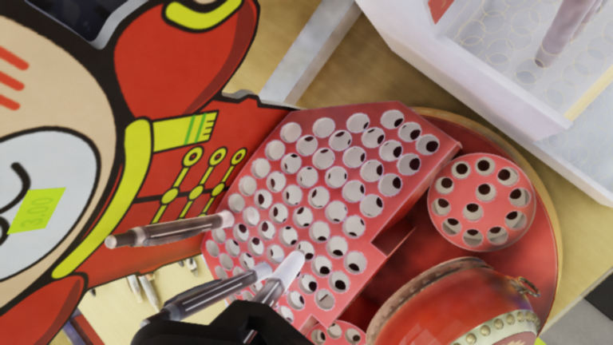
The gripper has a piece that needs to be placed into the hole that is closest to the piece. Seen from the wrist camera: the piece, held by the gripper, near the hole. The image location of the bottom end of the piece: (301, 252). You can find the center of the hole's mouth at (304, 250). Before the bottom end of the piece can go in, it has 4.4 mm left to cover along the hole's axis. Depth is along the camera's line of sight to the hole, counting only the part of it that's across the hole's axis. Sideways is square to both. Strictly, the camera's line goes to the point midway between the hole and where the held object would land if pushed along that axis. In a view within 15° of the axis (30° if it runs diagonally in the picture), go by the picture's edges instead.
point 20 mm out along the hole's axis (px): (291, 258)
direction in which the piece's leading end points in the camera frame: [0.22, -0.10, 0.97]
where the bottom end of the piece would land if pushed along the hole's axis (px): (304, 250)
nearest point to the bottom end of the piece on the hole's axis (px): (301, 252)

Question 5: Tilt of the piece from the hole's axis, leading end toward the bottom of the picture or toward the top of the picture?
up

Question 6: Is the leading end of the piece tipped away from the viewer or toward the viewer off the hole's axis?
away

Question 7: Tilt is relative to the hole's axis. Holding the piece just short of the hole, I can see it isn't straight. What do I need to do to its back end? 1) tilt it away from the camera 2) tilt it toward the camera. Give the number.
1
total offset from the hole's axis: 0.2 mm
